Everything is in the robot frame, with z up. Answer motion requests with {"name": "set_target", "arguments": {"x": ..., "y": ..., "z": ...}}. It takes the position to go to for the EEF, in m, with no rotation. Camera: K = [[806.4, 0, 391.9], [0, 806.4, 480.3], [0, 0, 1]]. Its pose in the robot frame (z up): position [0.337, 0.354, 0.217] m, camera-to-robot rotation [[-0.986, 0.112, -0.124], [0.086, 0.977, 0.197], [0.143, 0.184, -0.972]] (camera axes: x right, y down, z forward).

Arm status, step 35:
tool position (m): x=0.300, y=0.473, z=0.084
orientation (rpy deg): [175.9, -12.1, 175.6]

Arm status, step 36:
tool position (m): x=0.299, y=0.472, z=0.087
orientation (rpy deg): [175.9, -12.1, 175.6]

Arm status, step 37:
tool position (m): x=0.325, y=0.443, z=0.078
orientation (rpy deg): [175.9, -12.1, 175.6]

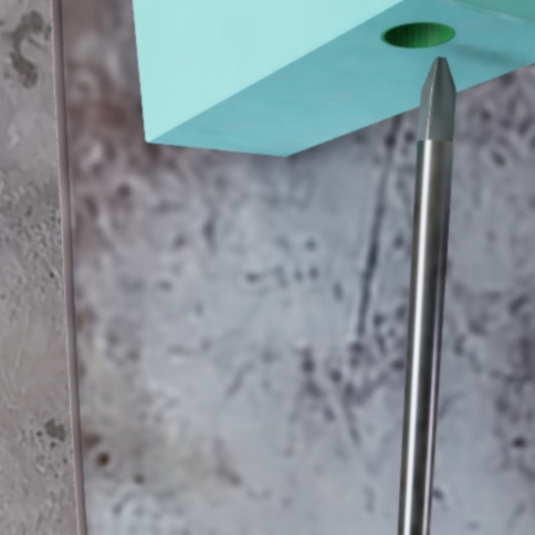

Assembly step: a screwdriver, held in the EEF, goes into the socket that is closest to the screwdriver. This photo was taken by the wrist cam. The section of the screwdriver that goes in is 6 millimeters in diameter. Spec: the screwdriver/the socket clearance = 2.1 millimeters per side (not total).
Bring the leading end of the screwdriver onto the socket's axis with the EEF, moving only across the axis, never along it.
{"name": "set_target", "arguments": {"x": 0.329, "y": 0.443, "z": 0.080}}

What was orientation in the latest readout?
[175.9, -12.1, 175.6]

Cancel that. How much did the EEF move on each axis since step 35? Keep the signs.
x=0.025, y=-0.030, z=-0.006
